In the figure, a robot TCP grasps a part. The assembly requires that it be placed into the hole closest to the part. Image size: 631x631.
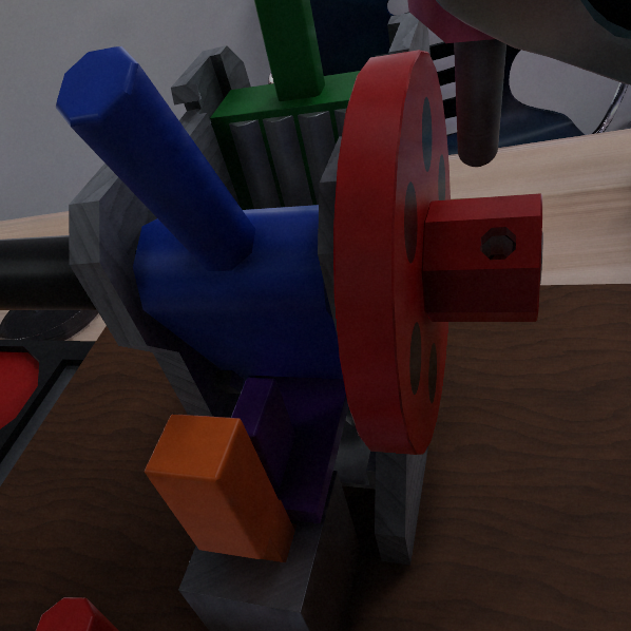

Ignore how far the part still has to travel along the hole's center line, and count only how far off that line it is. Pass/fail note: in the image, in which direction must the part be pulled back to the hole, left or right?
Right

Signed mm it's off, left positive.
1.4 mm

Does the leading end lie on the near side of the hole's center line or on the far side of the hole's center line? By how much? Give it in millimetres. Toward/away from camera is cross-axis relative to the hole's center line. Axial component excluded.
3.0 mm to the far side

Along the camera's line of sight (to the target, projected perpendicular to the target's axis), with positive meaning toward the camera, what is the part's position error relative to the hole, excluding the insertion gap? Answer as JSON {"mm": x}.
{"mm": -3.0}

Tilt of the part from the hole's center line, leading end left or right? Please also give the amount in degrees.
4° left

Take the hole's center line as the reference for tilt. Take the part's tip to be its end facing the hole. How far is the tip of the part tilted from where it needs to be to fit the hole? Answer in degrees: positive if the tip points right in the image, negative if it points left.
-4°

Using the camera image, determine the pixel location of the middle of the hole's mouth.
(498, 243)

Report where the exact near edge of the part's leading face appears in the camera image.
(479, 172)

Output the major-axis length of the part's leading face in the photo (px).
36

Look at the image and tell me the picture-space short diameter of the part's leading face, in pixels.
30

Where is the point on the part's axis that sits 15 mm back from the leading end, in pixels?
(479, 88)

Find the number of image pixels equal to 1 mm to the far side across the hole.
5.5

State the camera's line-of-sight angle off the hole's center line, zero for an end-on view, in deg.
18

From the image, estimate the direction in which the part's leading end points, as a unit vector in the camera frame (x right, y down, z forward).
[0.31, 0.18, 0.94]

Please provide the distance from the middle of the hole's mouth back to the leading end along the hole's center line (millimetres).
29.3

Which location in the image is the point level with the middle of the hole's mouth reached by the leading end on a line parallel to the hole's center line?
(487, 228)

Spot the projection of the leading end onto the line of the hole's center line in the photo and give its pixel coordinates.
(491, 175)

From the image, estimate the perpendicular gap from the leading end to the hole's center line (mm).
3.3
